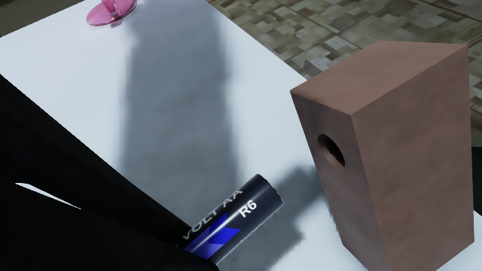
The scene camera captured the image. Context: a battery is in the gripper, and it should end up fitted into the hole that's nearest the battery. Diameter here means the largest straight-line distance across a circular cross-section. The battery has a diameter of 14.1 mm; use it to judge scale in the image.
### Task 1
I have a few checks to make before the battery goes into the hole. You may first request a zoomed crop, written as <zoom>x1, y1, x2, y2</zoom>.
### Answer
<zoom>90, 1, 360, 271</zoom>
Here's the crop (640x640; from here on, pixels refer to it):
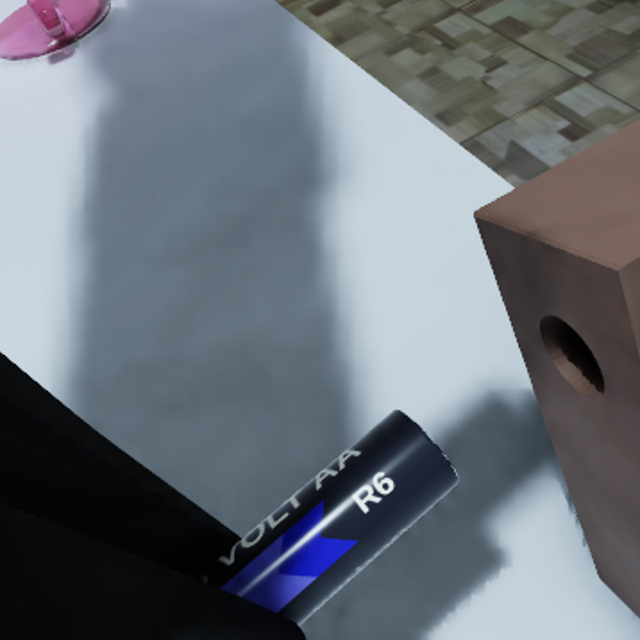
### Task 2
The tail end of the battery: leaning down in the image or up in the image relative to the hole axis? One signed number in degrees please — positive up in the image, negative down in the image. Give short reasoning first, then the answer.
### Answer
Leading end at (428, 443)
30 mm back along its center line: (268, 583)
If it were straight, that would be at (248, 554)
The difference has a component of 35.3 px down in the image
At about 7.35 px/mm, that's 35.3 / 7.35 = 4.8 mm
Its tail end leans asin(4.8 / 30) = 9° that way, so its leading end points up in the image
=> -9
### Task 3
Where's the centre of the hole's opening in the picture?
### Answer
(570, 357)
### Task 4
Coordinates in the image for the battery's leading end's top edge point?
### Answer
(397, 406)
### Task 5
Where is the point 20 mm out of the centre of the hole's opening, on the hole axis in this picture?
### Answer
(461, 424)
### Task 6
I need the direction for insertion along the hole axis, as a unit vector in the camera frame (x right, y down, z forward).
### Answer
[0.86, -0.49, 0.16]
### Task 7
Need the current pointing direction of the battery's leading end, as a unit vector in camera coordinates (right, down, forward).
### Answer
[0.76, -0.62, 0.18]
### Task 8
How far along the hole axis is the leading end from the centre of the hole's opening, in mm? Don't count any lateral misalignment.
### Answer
25.7 mm
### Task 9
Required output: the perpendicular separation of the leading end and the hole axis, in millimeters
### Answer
0.3 mm
